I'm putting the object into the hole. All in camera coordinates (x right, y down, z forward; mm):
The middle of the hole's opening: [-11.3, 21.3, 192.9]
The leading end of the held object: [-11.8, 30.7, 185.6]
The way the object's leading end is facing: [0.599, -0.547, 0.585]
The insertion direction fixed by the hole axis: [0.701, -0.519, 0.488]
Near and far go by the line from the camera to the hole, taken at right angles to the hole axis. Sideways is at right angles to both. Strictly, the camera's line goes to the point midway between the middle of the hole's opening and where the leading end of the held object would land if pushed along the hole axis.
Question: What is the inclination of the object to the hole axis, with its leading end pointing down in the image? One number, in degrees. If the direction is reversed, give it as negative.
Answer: -5

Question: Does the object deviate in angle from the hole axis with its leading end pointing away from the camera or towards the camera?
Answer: away

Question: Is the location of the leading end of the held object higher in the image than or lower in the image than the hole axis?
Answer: lower

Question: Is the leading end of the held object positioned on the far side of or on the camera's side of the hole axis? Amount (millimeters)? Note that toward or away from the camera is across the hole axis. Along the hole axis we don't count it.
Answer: camera's side, 2.8 mm
